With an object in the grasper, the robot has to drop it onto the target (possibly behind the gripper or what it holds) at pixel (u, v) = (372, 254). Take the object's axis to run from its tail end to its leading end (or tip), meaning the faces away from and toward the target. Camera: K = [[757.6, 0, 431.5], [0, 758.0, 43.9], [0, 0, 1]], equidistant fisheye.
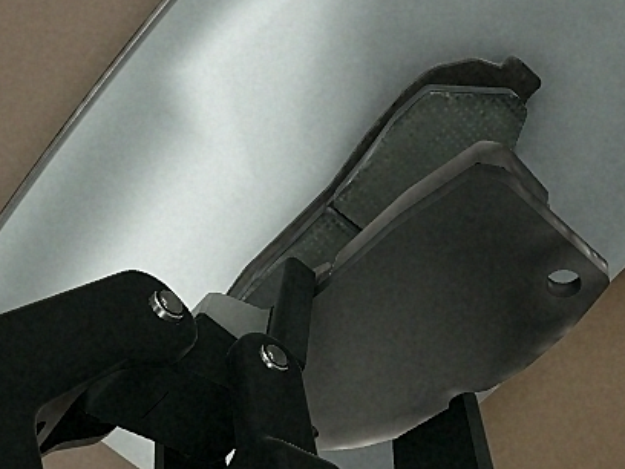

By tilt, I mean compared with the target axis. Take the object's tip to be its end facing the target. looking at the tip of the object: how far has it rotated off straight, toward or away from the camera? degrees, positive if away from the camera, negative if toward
-14°
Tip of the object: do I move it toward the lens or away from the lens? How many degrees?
Away from the lens, 14°
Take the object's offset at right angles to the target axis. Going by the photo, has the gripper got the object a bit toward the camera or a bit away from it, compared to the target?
A bit toward the camera, 5 mm.
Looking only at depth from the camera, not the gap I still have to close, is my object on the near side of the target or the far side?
It's on the near side.
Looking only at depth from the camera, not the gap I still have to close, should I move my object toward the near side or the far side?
Toward the far side.
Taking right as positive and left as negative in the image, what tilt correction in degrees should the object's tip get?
-11°
